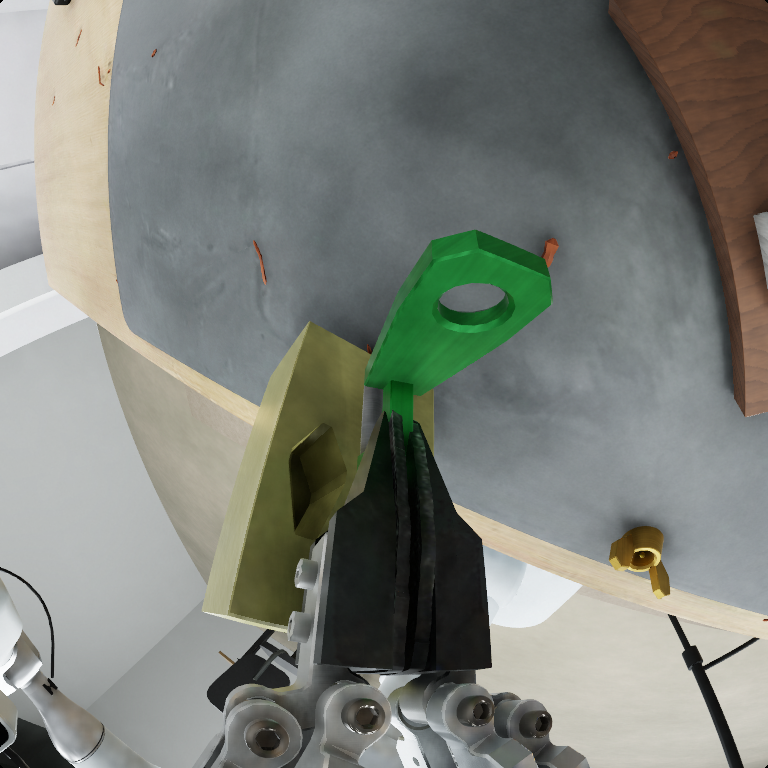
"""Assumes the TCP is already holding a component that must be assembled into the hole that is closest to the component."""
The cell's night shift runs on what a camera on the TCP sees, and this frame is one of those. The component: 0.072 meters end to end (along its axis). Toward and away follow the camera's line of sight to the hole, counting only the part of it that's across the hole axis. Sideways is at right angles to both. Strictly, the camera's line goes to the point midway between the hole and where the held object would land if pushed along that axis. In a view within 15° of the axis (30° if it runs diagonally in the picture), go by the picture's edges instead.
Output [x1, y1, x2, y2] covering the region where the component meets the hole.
[240, 180, 710, 650]
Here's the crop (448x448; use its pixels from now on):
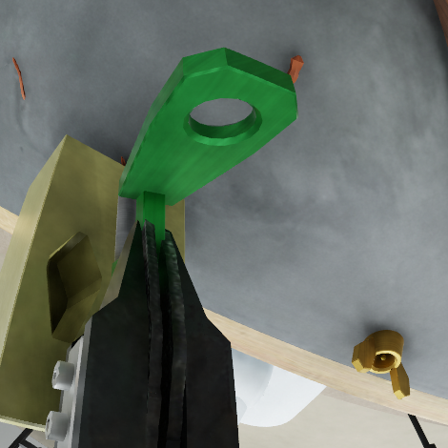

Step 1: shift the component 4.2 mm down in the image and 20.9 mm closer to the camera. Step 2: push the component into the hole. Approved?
No. Tilt the component's rear end 19° farther from the camera, pivoting on its leading end. Then make that move, and guide it straight in.

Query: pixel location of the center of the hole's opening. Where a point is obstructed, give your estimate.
[73, 283]

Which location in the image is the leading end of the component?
[123, 227]

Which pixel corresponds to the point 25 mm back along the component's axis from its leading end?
[152, 198]

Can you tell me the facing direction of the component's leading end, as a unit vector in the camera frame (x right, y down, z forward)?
[-0.34, 0.38, 0.86]

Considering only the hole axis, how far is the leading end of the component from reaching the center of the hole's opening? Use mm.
10.6 mm

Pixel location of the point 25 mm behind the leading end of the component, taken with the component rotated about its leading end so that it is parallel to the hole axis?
[173, 187]

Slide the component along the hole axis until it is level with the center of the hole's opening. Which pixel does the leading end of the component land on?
[106, 241]

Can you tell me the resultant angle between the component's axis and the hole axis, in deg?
19
